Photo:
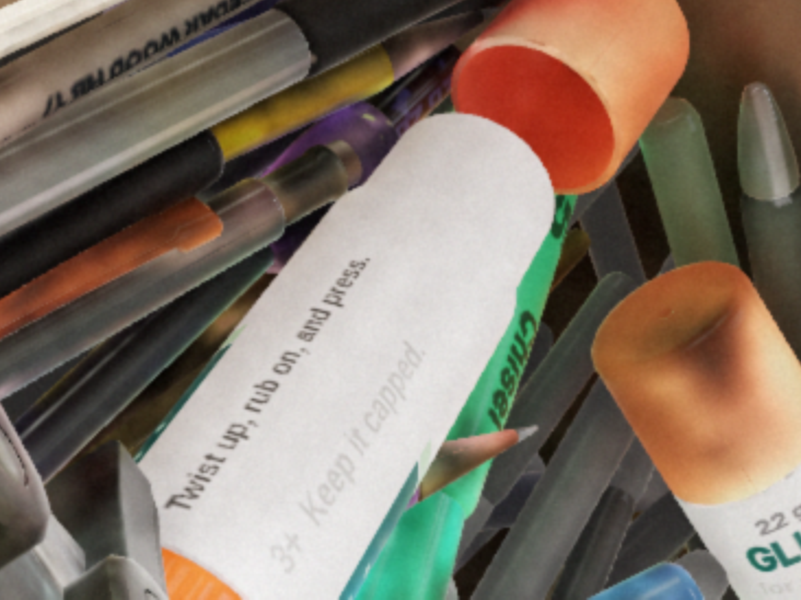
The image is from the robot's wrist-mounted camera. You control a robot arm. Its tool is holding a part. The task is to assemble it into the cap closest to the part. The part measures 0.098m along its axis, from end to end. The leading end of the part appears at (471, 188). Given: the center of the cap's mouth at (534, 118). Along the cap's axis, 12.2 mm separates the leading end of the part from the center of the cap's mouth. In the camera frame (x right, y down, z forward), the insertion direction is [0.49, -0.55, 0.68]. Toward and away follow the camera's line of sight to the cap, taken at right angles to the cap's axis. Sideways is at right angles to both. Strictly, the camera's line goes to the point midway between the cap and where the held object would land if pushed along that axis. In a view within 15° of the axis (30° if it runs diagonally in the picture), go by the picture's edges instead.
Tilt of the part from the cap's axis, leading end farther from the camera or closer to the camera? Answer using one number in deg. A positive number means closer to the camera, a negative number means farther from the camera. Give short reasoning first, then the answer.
If it were straight, the part would be seen about 50° from end-on
It's seen about 40° from end-on
Its tail end leans 50 - 40 = 10° closer to the camera, so its leading end points farther from the camera
Answer: -10
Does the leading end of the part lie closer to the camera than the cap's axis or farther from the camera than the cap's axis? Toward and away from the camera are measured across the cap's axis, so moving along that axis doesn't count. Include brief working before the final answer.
Leading end at (471, 188), cap at (534, 118)
Gap along the axis ≈ 12.2 mm
Pushed straight in, it lands at (513, 136)
Its miss has a component of 26.5 px farther from the camera
Scale that way ≈ 4.94 px/mm
Offset = 26.5 / 4.94 = 5.4 mm
Answer: Farther
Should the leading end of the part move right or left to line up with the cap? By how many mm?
0.7 mm right
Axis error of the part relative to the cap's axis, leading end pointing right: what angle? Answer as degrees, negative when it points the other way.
-3
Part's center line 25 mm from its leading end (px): (398, 298)
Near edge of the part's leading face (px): (514, 133)
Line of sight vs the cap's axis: 46°
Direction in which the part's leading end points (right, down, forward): [0.37, -0.47, 0.80]
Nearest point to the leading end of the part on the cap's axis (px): (492, 171)
